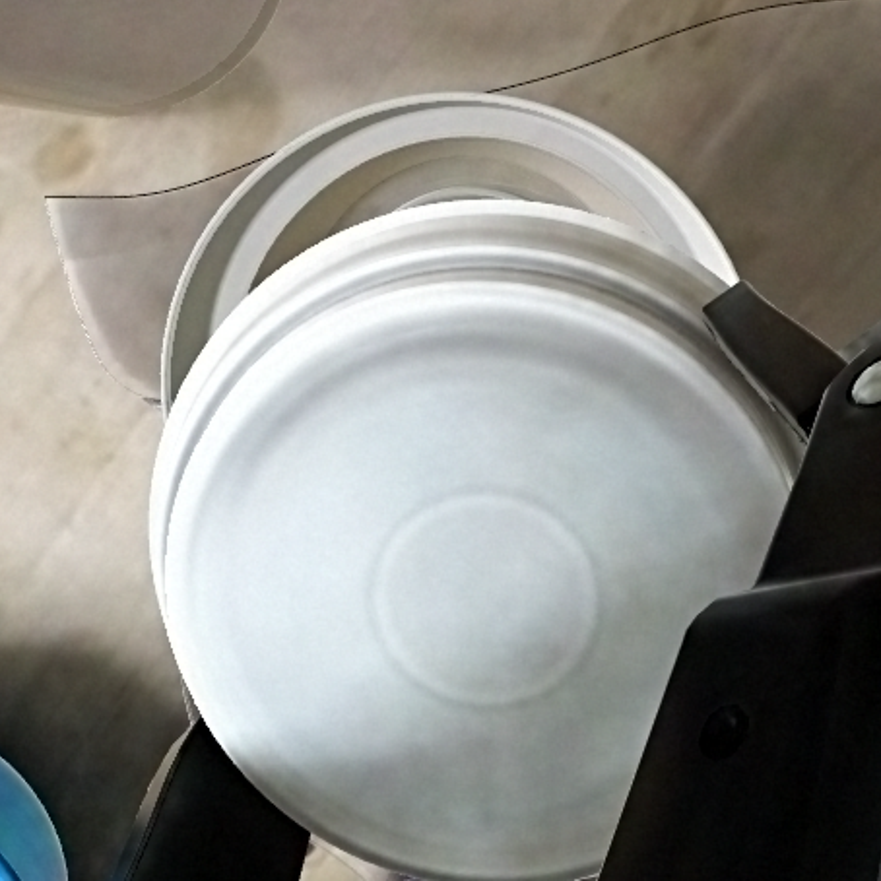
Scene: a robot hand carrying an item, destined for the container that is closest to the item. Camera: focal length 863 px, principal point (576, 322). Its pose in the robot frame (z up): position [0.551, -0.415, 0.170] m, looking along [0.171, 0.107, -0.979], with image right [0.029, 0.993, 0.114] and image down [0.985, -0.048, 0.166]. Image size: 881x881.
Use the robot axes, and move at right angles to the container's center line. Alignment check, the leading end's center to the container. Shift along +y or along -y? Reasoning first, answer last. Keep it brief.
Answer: Move right ≈ -3.4 mm, along [0.01, 1.00, 0.00]
Move to the far side ≈ -18.2 mm, along [1.00, -0.01, 0.00]
y: -3.4 × 1.0 + -18.2 × -0.01 = -3.2 mm
=> -y
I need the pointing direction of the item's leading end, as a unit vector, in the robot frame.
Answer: [0.02, 0.14, -0.99]
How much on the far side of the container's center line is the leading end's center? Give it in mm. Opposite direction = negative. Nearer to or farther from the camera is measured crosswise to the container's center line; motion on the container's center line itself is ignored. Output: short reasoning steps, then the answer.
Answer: Leading end at (501, 560), container at (472, 399)
Gap along the axis ≈ 18.7 mm
Pushed straight on, it lands at (497, 509)
Its miss has a component of 110.7 px to the far side
Scale that way ≈ 6.07 px/mm
Offset = 110.7 / 6.07 = 18.2 mm
=> 18.2
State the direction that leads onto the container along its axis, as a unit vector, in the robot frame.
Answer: [0.00, 0.00, -1.00]
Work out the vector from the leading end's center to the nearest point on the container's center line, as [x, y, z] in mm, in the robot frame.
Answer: [-18.3, -3.1, 0.0]
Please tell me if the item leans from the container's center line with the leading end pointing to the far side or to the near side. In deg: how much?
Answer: Far side, 1°
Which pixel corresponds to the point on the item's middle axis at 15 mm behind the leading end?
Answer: (487, 613)
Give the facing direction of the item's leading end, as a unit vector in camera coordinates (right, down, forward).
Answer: [0.03, -0.16, 0.99]
